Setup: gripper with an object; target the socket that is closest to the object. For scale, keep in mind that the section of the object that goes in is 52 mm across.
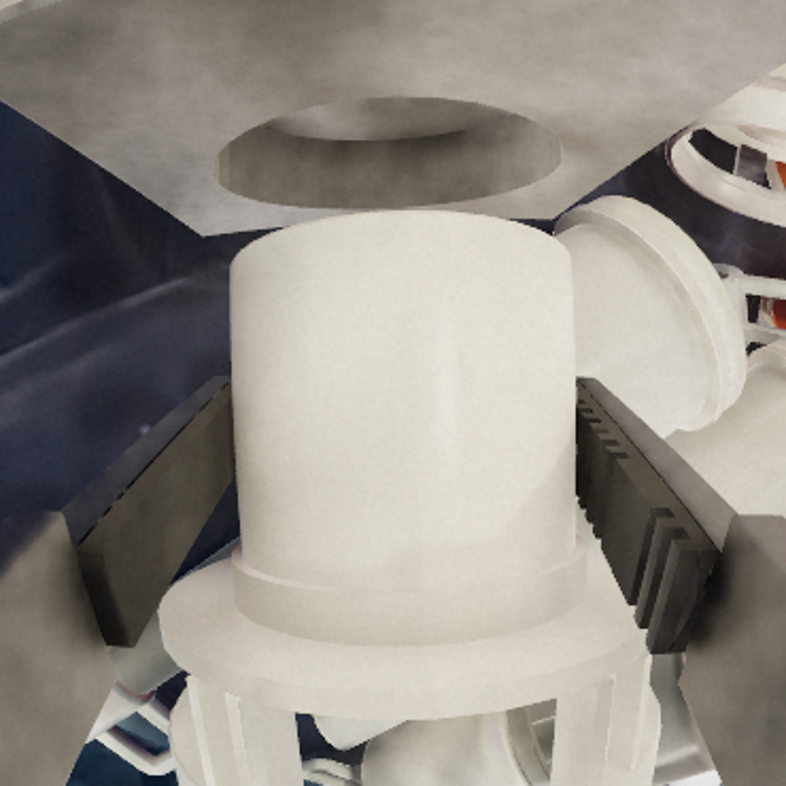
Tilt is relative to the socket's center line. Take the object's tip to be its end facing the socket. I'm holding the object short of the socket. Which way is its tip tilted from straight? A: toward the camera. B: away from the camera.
B

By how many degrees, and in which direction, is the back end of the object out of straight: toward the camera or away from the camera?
5°, toward the camera

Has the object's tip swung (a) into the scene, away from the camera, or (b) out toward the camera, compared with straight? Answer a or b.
a

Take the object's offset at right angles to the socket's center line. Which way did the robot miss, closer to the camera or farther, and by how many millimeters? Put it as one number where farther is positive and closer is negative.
-5.7 mm

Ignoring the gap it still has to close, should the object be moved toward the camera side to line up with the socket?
No

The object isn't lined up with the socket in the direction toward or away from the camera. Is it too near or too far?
Too near

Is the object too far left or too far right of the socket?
right

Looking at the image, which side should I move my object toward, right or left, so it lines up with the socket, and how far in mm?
Left, 1.2 mm

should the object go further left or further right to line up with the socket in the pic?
further left
